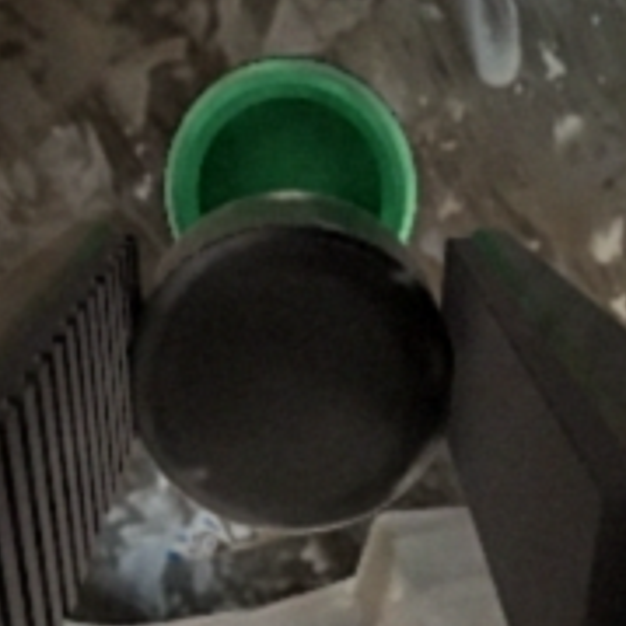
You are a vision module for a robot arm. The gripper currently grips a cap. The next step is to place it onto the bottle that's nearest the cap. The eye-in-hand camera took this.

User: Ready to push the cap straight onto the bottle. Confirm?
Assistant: Not yet. Tilt the cap's back end 10.2 degrees up in the image, pivoting on its leading end. Shift the cap 17 mm up in the image. Then guide it straight on.
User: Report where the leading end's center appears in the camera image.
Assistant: [291, 340]
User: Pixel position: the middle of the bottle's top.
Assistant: [289, 197]
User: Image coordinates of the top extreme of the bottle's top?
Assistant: [287, 69]
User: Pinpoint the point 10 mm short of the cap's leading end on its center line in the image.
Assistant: [292, 370]
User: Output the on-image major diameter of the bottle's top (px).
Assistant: 246
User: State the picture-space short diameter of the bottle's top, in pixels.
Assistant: 232
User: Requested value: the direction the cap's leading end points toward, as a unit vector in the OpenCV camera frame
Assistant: [-0.06, -0.46, 0.88]
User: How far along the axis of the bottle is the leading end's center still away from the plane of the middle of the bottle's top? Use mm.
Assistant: Hard to tell when looking along the axis: probably 0 to 12 mm. A look from the side would help.
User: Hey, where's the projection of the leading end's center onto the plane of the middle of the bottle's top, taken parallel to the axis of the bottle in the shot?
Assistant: [291, 336]
